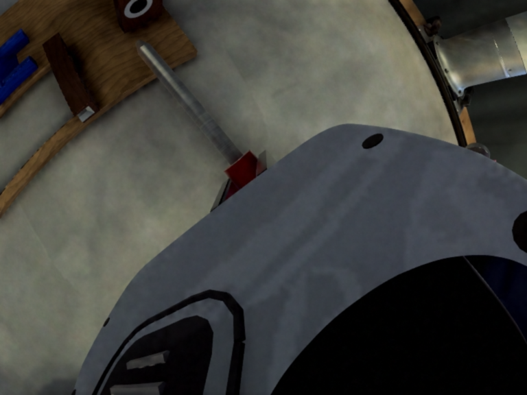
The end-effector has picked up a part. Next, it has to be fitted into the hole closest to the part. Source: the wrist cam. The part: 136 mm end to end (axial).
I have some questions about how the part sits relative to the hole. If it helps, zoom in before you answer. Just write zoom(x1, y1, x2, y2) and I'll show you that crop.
zoom(90, 0, 190, 100)
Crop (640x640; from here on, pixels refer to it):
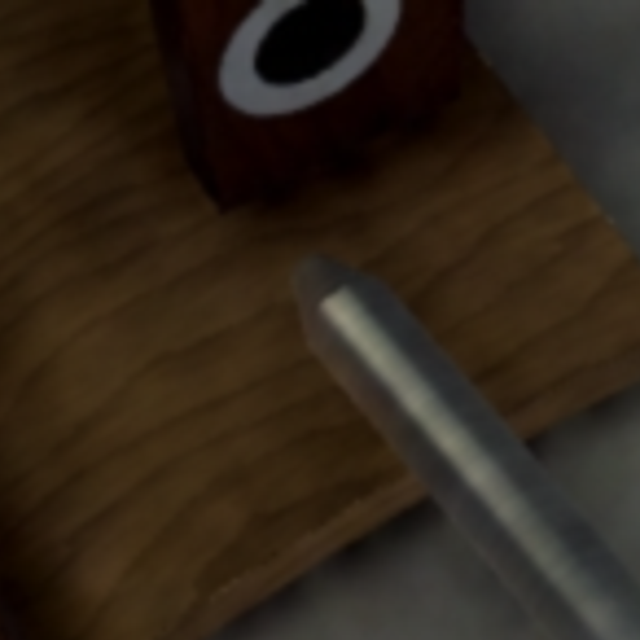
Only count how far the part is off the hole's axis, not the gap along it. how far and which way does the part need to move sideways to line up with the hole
13.0 mm right
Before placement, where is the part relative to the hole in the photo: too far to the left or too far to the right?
It's too far to the left.
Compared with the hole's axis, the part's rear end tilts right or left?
right
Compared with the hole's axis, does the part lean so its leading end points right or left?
left
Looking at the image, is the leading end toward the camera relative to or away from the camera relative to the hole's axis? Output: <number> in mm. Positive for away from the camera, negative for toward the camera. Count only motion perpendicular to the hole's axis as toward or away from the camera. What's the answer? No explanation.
-6.3
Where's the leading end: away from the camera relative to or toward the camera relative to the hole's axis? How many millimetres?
toward, 6.3 mm
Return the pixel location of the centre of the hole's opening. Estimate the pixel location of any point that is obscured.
(310, 40)
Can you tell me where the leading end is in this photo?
(306, 266)
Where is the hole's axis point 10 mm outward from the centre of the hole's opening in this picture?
(348, 91)
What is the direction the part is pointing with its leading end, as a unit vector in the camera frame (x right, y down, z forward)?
[-0.62, -0.74, -0.26]
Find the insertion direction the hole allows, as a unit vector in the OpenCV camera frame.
[-0.56, -0.79, -0.26]
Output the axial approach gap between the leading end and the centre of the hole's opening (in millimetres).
31.0 mm
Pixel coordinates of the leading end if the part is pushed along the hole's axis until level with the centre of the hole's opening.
(184, 85)
